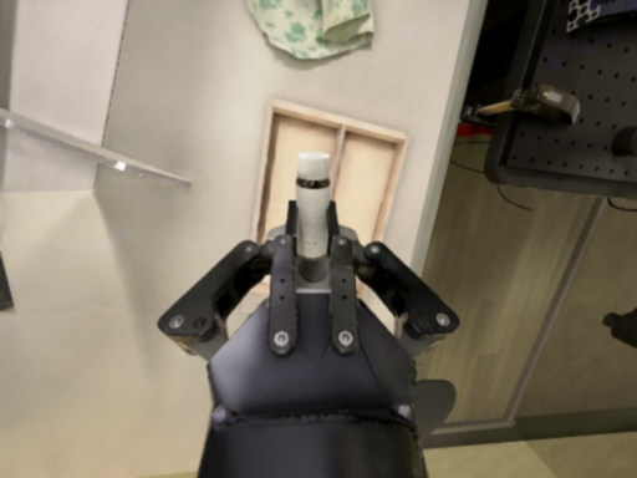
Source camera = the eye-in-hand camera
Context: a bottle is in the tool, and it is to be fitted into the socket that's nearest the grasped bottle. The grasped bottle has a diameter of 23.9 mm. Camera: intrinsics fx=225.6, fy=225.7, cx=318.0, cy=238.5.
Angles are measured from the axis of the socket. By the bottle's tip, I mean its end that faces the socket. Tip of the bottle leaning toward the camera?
Yes
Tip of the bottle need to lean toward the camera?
No
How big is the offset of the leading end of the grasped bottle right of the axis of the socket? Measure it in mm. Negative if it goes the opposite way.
-6
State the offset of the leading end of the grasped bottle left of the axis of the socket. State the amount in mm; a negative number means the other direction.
6
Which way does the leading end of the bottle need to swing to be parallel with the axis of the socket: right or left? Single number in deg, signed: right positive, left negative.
-15
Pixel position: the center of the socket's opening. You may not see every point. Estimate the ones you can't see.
[312, 270]
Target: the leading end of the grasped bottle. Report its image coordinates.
[311, 252]
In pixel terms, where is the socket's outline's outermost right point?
[326, 275]
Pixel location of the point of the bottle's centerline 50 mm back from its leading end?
[312, 195]
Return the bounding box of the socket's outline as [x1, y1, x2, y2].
[298, 258, 327, 283]
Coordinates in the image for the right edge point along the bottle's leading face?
[325, 254]
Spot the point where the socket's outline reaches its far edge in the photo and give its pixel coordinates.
[316, 259]
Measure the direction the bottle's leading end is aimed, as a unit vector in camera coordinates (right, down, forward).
[-0.03, 0.84, 0.54]
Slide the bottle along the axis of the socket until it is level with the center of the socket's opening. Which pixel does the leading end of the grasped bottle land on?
[306, 267]
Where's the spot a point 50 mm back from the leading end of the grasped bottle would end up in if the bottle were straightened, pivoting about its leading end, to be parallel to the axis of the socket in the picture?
[328, 206]
